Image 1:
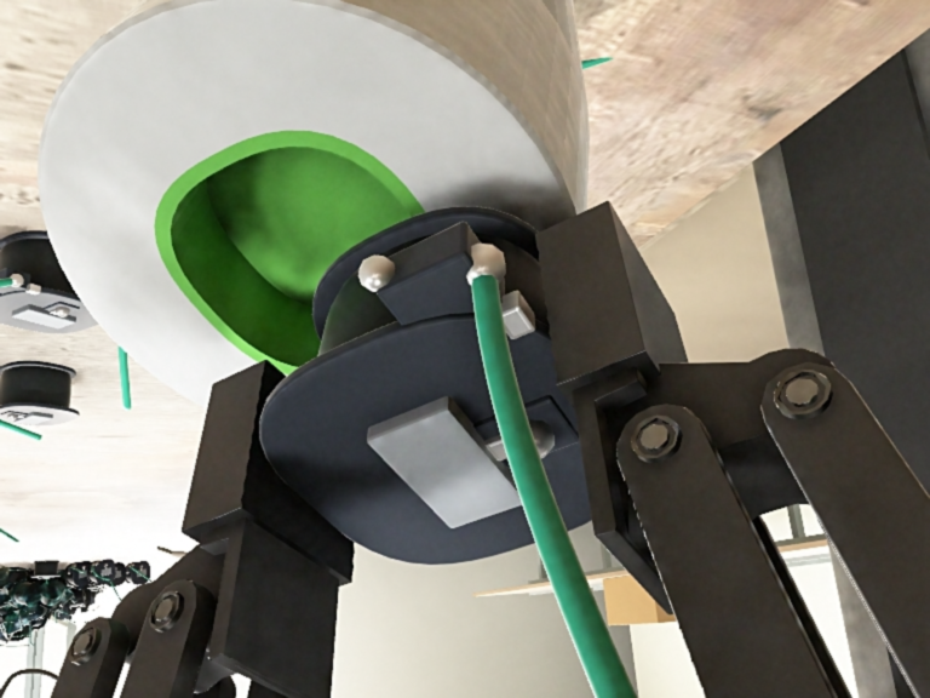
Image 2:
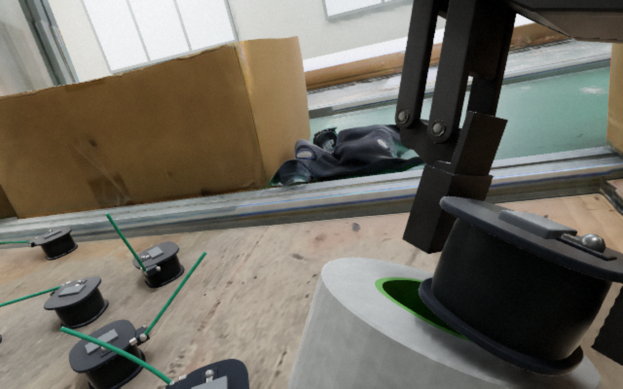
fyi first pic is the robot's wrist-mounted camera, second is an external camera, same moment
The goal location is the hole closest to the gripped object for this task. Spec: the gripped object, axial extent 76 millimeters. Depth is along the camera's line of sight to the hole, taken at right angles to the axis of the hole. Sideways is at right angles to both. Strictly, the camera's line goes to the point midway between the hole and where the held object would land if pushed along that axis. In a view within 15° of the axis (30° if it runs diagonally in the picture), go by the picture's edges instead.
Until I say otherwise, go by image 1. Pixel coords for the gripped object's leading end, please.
(454, 322)
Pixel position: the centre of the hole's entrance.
(308, 270)
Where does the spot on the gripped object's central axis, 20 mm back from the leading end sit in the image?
(451, 448)
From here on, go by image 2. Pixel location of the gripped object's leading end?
(494, 320)
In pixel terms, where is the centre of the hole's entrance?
(446, 306)
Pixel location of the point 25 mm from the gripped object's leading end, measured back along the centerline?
(544, 213)
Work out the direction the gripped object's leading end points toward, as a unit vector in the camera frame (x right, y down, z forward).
[-0.29, 0.93, 0.23]
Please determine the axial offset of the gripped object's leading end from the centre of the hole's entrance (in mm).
5.8
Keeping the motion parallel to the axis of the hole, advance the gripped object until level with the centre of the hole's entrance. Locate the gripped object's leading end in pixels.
(485, 345)
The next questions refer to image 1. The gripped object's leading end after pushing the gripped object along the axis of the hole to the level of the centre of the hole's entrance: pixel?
(460, 292)
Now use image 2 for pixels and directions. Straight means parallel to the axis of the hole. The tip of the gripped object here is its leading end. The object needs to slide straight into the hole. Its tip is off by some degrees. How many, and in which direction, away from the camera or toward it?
6 degrees, away from the camera.
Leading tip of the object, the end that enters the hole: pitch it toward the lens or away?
Toward the lens
